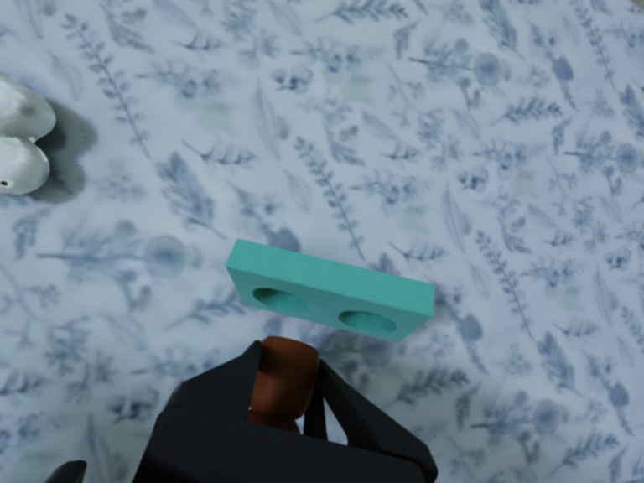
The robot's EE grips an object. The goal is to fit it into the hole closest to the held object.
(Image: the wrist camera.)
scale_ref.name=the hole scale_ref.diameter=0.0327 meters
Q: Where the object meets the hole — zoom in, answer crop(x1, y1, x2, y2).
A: crop(230, 250, 420, 440)
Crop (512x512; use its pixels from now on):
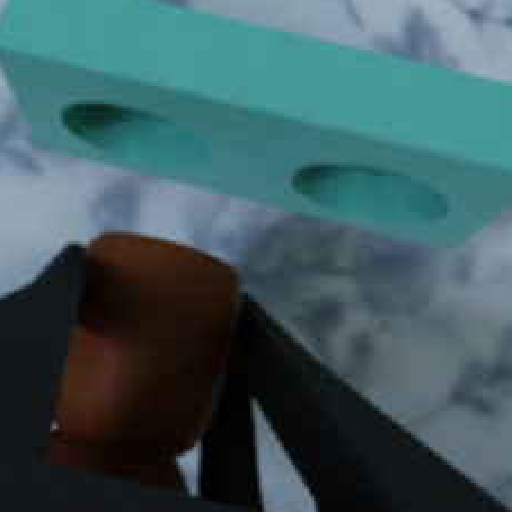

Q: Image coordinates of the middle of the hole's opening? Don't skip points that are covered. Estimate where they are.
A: (136, 138)

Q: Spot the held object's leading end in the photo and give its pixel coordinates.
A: (167, 256)

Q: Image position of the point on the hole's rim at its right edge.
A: (210, 159)

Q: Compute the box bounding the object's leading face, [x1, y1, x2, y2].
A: [93, 229, 242, 280]

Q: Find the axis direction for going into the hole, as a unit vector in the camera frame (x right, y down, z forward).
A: [0.22, -0.82, 0.53]

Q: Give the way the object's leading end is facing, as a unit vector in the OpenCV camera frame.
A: [0.22, -0.82, 0.53]

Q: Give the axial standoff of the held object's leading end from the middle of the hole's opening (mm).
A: 21.2 mm

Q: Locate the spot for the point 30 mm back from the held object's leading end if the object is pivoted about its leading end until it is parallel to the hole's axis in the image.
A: (119, 430)

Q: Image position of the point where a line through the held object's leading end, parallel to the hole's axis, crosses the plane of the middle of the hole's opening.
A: (195, 154)

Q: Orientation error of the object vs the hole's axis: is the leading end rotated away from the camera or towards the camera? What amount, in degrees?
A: 0°

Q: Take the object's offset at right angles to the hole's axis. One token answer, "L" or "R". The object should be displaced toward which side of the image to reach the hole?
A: L
